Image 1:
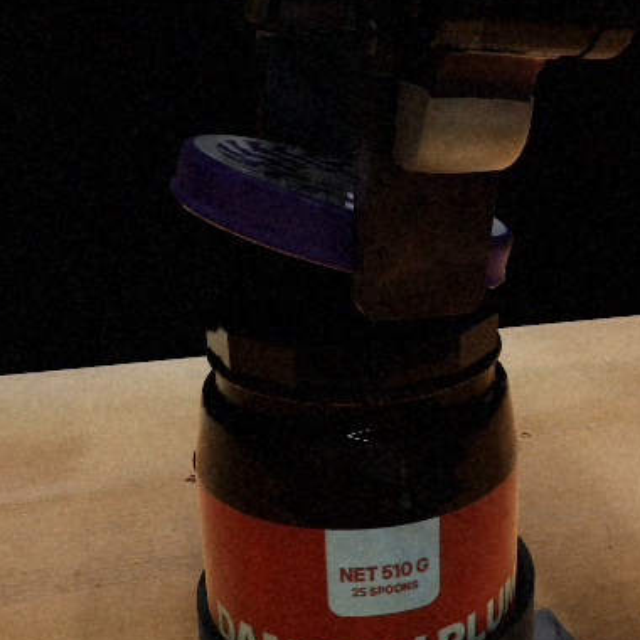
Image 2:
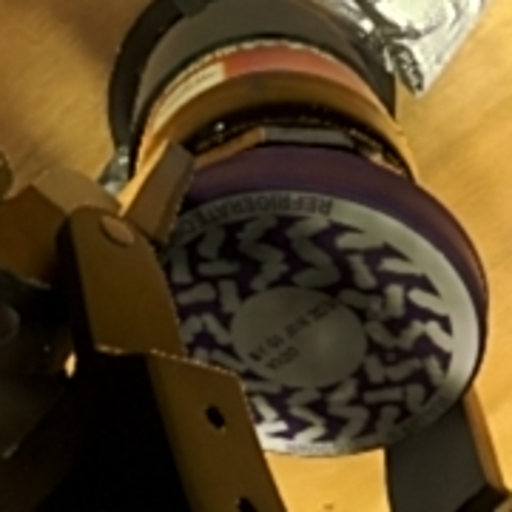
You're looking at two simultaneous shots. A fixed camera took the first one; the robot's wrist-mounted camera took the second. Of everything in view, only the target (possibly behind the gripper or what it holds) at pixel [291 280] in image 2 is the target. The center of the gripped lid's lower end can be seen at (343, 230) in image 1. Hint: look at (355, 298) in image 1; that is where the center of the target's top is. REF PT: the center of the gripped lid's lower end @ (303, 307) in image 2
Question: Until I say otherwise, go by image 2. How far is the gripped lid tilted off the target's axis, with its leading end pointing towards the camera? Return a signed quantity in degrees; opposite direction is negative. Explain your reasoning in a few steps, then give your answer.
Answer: Leading end at (303, 307)
10 mm back along its center line: (297, 345)
If it were straight, that would be at (310, 337)
The difference has a component of 6.2 px farther from the camera
At about 4.8 px/mm, that's 6.2 / 4.8 = 1.3 mm
Its rear end leans asin(1.3 / 10) = 7° that way, so its leading end points closer to the camera
Final answer: 7

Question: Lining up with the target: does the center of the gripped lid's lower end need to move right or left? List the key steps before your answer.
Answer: Leading end at (303, 307), target at (291, 280)
Gap along the axis ≈ 14.8 mm
Pushed straight on, it lands at (295, 269)
Its miss has a component of 5.8 px right
Scale that way ≈ 4.98 px/mm
Offset = 5.8 / 4.98 = 1.2 mm
Final answer: left

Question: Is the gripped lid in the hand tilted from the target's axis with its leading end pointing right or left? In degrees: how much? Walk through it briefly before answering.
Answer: Leading end at (303, 307)
10 mm back along its center line: (297, 345)
If it were straight, that would be at (310, 337)
The difference has a component of 14.7 px left
At about 5.81 px/mm, that's 14.7 / 5.81 = 2.5 mm
Its rear end leans asin(2.5 / 10) = 14° that way, so its leading end points right
Final answer: right, 14 degrees

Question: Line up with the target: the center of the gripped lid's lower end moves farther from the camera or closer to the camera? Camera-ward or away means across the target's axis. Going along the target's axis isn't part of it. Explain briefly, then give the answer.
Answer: Image 2: leading end at (303, 307), target at (291, 280)
Image 1: leading end at (343, 230), target at (355, 298)
Let g be the gap along the axis, d the offset away from image 2's camera, and s the offset to the right in image 2
s ≈ 1.2 mm
In image 2 it looks 5.3 mm out along the axis: 0.49 g + 0.87 d - 0.01 s = 5.3
In image 1 it looks 13.6 mm out along the axis: 0.95 g + 0.29 d + 0.11 s = 13.6
Solving: g = 14.9 mm, d = -2.3 mm
Final answer: farther
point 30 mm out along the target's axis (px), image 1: (350, 152)
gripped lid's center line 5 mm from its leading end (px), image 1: (350, 206)
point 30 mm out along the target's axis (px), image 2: (309, 366)
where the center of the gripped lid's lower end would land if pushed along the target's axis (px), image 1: (346, 301)

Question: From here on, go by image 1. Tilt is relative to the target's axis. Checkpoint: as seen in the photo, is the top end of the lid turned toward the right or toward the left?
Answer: right

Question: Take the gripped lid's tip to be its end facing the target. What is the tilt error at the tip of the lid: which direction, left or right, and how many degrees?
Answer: Left, 16°
